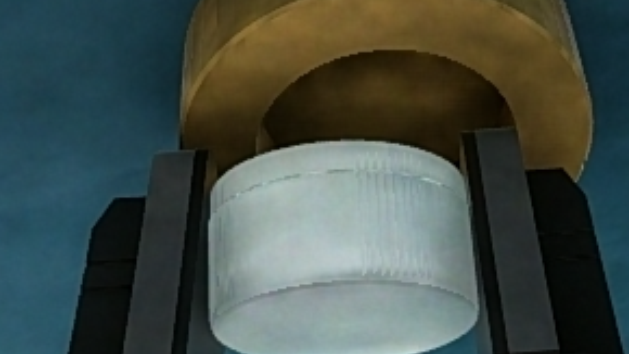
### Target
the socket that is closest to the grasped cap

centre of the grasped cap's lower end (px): x=337, y=193
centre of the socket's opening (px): x=386, y=149
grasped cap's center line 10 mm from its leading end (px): x=342, y=272
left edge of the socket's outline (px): x=256, y=158
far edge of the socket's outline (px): x=391, y=237
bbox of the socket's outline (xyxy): [256, 49, 516, 237]
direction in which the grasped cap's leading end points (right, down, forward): [-0.05, -0.87, 0.48]
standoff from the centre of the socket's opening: 7.5 mm
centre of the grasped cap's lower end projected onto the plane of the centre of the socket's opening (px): x=335, y=149
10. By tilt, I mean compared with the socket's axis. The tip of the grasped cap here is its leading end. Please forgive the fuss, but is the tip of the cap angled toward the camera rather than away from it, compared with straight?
Yes
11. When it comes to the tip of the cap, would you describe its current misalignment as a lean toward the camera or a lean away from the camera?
Toward
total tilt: 21 degrees
